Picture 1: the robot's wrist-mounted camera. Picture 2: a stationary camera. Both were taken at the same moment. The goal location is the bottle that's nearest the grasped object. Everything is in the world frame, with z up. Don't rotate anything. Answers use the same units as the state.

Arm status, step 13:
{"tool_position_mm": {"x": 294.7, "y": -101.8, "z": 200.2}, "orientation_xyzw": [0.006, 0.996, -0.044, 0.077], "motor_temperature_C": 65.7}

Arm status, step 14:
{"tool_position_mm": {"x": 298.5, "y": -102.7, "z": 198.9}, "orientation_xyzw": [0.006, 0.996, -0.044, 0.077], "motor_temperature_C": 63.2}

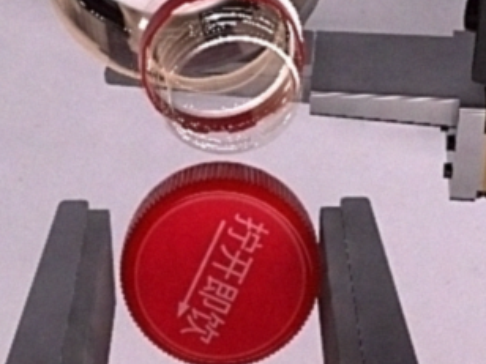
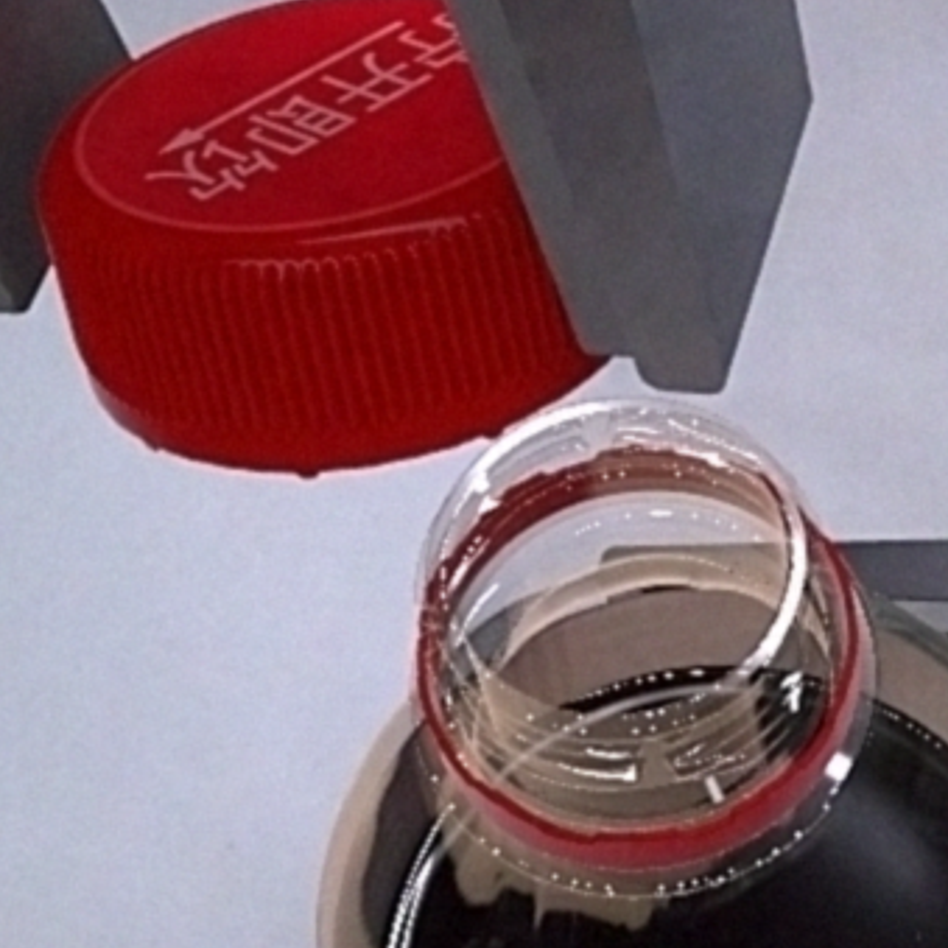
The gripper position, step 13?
{"x": 294.7, "y": -101.8, "z": 200.2}
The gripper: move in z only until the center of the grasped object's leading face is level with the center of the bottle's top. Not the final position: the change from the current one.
{"x": 0.0, "y": 0.0, "z": -35.5}
